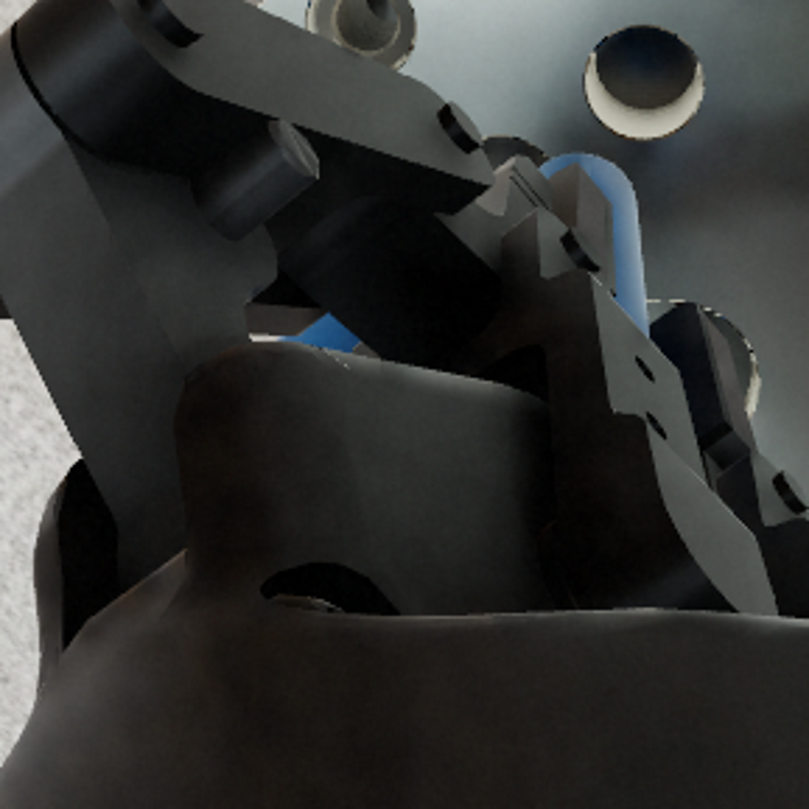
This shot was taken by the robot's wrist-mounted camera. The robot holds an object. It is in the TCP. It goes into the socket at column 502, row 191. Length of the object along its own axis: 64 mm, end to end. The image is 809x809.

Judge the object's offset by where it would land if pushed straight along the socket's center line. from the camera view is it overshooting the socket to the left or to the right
to the right
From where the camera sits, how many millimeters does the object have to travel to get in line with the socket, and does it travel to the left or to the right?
12.5 mm, to the left
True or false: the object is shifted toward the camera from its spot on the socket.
True
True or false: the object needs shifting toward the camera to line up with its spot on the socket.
False
